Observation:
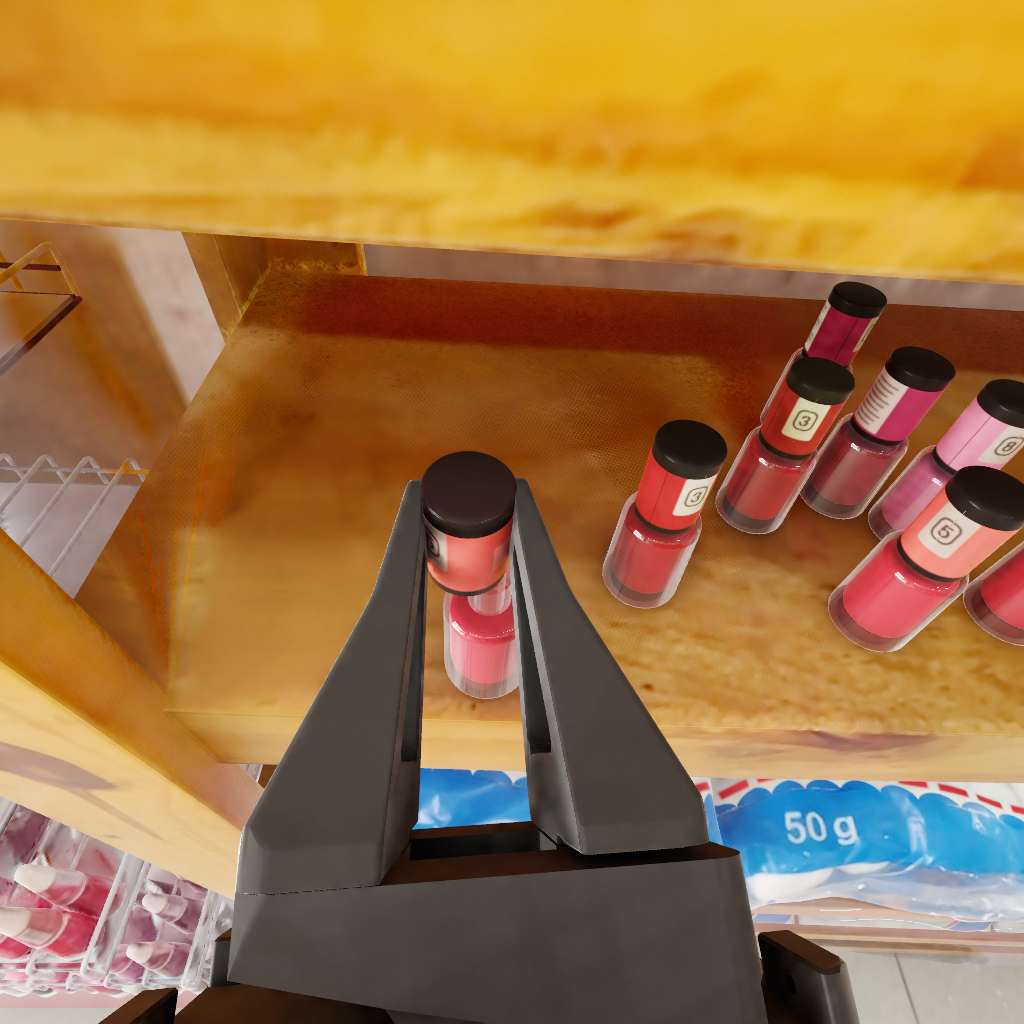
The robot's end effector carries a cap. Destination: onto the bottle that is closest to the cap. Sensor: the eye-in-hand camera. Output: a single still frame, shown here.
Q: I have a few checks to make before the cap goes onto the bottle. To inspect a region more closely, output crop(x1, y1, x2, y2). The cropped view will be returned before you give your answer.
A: crop(340, 480, 580, 720)
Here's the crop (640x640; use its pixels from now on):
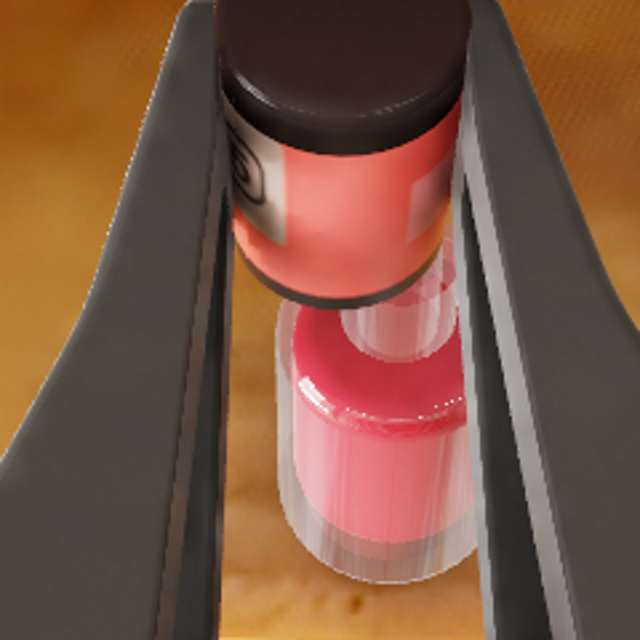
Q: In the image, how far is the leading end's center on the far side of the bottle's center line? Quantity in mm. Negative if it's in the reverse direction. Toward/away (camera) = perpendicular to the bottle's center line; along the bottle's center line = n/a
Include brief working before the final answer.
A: Leading end at (339,215), bottle at (401,253)
Gap along the axis ≈ 9.7 mm
Pushed straight on, it lands at (339,269)
Its miss has a component of 16.4 px closer to the camera
Scale that way ≈ 7.86 px/mm
Offset = 16.4 / 7.86 = 2.1 mm
Final answer: -2.1
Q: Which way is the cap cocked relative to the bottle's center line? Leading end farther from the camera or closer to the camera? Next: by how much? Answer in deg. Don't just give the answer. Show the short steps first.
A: If it were straight, the cap would be seen about 36° from end-on
It's seen about 32° from end-on
Its upper end leans 36 - 32 = 4° closer to the camera, so its leading end points farther from the camera
Final answer: Farther, 4°
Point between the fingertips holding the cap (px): (341,24)
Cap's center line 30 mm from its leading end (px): (343,25)
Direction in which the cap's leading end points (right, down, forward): [-0.08, 0.61, 0.79]
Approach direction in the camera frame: [-0.05, 0.65, 0.75]
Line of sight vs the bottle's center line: 35°
